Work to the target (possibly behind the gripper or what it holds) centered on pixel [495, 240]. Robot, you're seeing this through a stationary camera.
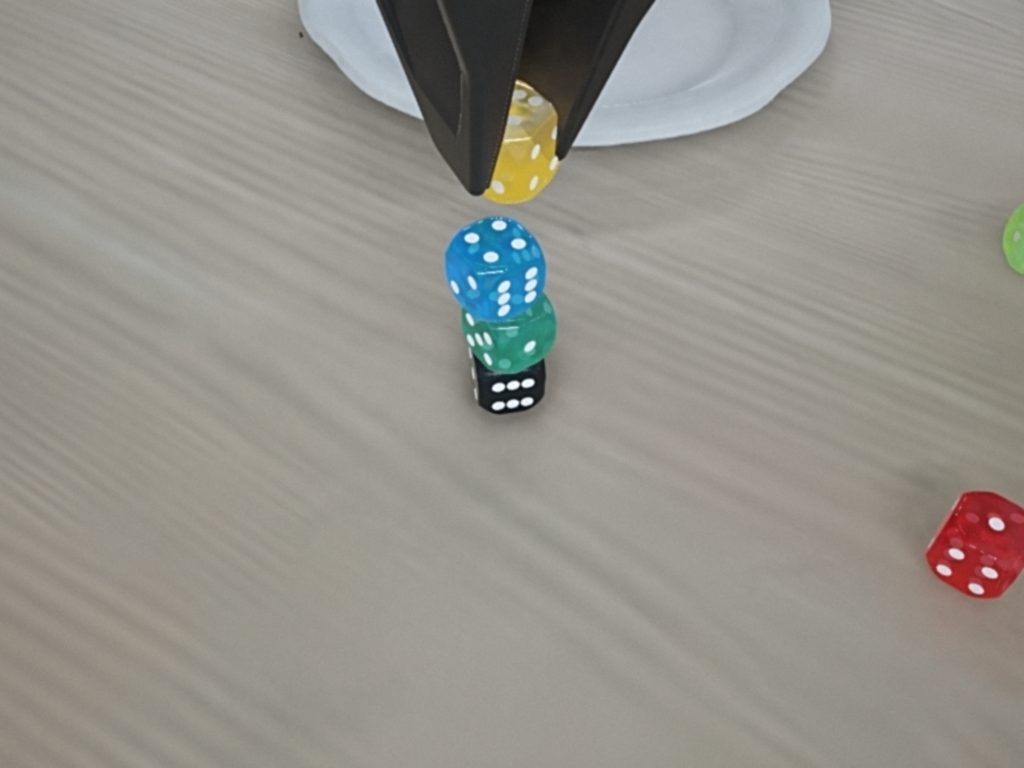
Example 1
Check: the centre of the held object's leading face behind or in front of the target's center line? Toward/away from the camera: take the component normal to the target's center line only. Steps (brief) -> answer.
Bottom at [506, 177], target at [495, 240]
Gap along the axis ≈ 15.6 mm
Pushed straight on, it lands at [505, 248]
Its miss has a component of 7.2 px toward the viewer
Scale that way ≈ 3.86 px/mm
Offset = 7.2 / 3.86 = 1.9 mm
So: in front

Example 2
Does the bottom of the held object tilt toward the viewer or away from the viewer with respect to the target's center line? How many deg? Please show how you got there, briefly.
Bottom at [506, 177]
10 mm back along its center line: [507, 125]
If it were straight, that would be at [507, 125]
The difference has a component of 0.2 px toward the viewer
At about 3.88 px/mm, that's 0.2 / 3.88 = 0.1 mm
Its upper end leans asin(0.1 / 10) = 1° that way, so its bottom points away from the viewer
So: away, 1°

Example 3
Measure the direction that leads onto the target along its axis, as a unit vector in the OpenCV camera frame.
[-0.02, 0.63, 0.77]

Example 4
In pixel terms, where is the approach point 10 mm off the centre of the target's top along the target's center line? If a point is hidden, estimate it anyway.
[495, 196]

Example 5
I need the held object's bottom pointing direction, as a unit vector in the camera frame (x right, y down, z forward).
[-0.03, 0.63, 0.78]
